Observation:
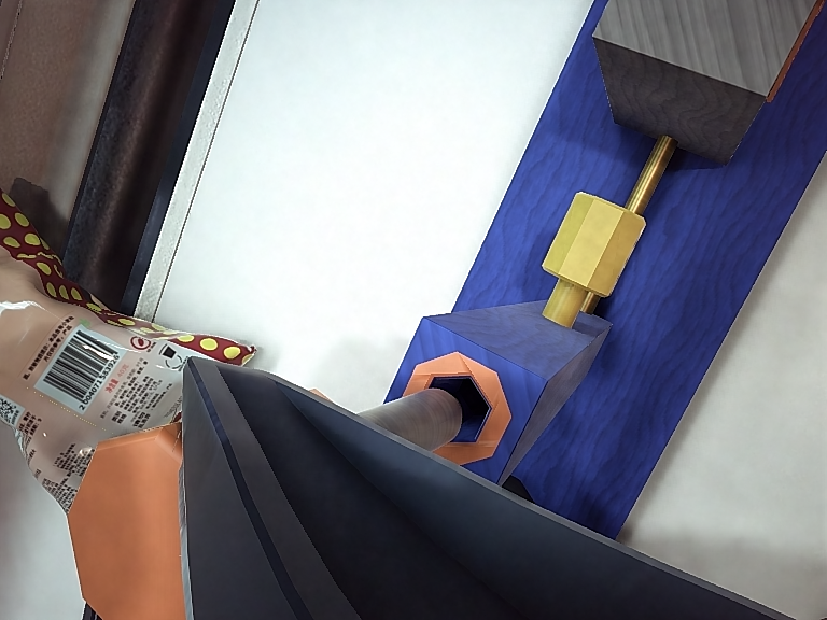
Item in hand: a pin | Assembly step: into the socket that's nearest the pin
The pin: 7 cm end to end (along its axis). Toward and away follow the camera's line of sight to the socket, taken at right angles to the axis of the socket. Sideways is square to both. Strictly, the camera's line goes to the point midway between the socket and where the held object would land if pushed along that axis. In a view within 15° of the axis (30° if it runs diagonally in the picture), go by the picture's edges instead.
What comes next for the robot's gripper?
Swing the pin's back end 3 deg down in the image and 4 deg closer to the camera, pivoting on its leading end. Move the pin 0.7 mm closer to the camera. Then guide it straight in.
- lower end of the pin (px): [445, 411]
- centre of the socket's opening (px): [453, 409]
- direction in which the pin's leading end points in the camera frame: [0.42, -0.03, 0.91]
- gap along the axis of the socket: 2.3 mm
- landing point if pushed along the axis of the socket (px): [449, 409]
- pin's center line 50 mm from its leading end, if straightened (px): [314, 490]
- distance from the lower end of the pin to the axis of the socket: 0.8 mm
